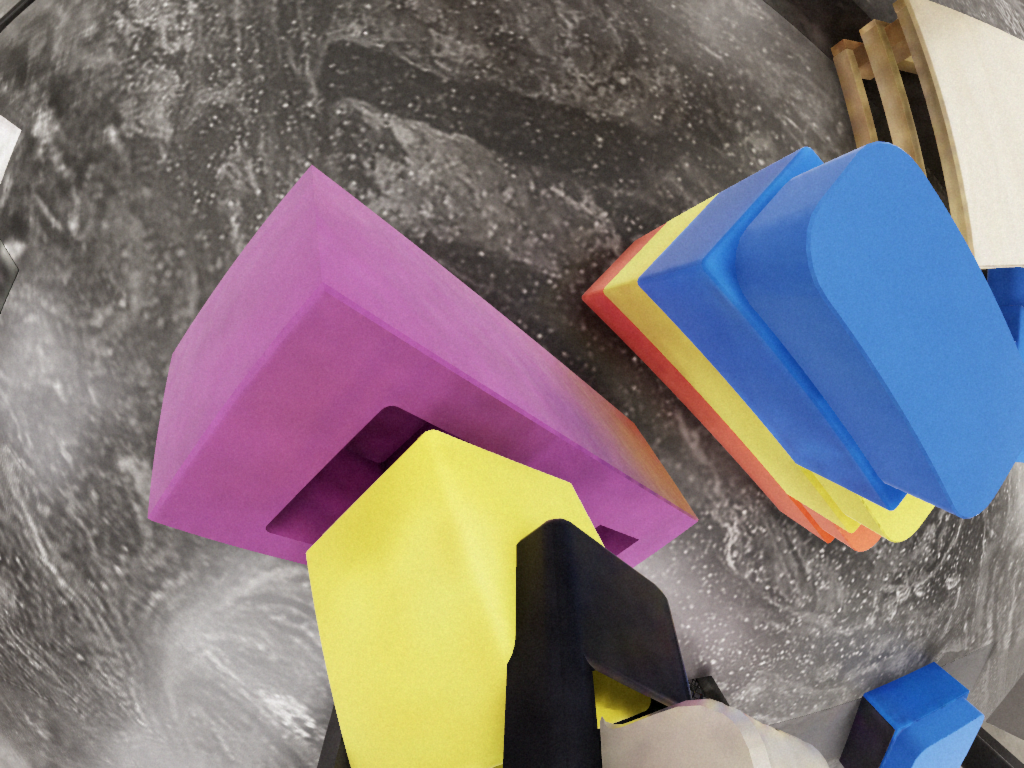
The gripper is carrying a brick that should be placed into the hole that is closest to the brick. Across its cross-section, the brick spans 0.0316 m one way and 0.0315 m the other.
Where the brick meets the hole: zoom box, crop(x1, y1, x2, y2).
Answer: crop(160, 130, 760, 730)
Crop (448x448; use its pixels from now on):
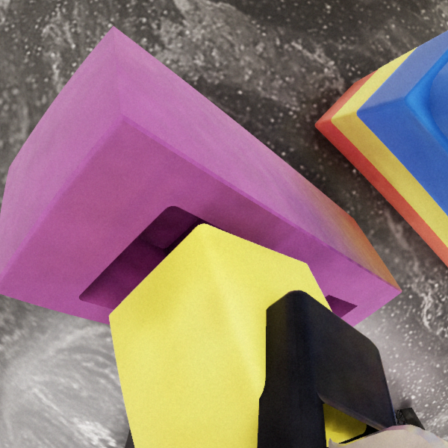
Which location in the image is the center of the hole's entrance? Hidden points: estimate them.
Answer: (179, 278)
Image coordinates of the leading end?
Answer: (210, 291)
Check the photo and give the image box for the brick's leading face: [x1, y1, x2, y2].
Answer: [105, 220, 309, 335]
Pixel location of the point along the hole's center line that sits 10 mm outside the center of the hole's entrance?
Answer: (189, 315)
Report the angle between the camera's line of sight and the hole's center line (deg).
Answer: 56°
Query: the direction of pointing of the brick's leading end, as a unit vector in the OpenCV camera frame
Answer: [-0.35, -0.66, 0.66]
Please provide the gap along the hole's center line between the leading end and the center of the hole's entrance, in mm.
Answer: 8.9 mm
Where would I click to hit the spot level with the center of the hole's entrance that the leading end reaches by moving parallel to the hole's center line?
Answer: (199, 258)
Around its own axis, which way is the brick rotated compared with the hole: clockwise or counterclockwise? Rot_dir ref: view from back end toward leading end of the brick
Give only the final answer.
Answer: Counterclockwise
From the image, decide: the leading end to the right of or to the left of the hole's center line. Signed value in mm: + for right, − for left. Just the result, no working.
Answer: 5.7
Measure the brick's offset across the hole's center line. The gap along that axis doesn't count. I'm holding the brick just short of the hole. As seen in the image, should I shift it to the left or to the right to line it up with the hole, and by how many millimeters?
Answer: To the left, 5.7 mm
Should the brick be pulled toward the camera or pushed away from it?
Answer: pushed
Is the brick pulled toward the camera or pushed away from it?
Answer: pulled
